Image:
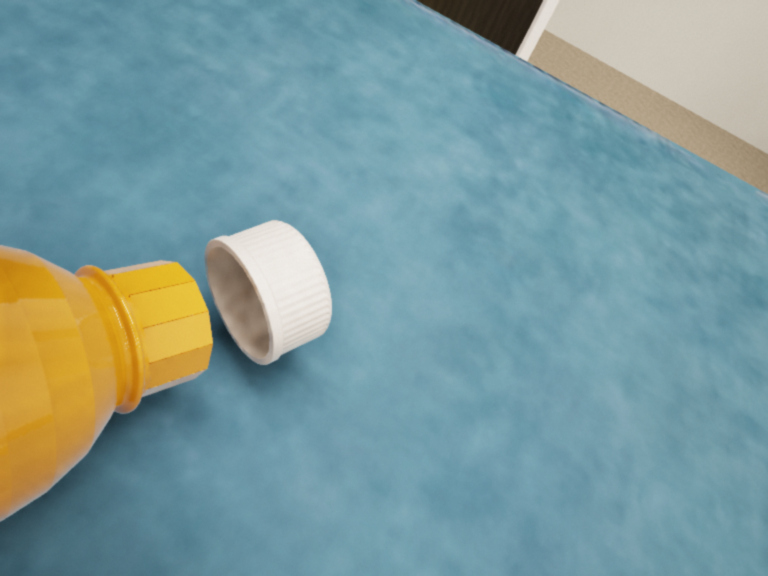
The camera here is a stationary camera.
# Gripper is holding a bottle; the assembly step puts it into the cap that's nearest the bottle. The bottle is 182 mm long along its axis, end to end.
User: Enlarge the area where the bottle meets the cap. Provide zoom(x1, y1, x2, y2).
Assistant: zoom(0, 126, 450, 576)
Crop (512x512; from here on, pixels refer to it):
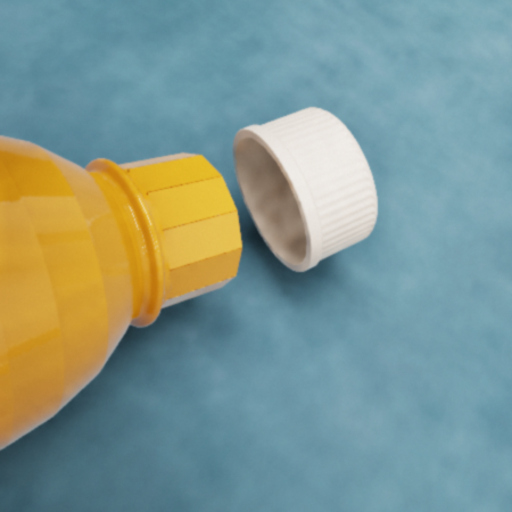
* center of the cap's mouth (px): [269, 202]
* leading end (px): [202, 220]
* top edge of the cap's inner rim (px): [241, 137]
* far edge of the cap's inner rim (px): [249, 210]
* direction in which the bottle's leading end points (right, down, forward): [0.66, -0.21, 0.72]
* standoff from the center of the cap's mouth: 17.6 mm
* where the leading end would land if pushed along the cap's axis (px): [264, 194]
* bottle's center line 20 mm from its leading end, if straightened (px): [123, 253]
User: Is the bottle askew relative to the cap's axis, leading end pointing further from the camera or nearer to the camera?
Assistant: further
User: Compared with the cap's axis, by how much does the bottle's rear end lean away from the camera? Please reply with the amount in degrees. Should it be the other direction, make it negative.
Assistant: -14
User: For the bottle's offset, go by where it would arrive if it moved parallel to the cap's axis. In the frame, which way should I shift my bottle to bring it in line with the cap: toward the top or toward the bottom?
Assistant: bottom
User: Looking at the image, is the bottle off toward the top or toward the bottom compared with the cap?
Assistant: It's off toward the top of the image.
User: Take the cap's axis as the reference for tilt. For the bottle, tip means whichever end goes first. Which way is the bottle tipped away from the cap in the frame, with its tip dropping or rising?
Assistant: dropping
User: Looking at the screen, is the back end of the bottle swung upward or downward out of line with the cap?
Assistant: upward
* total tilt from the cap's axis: 15°
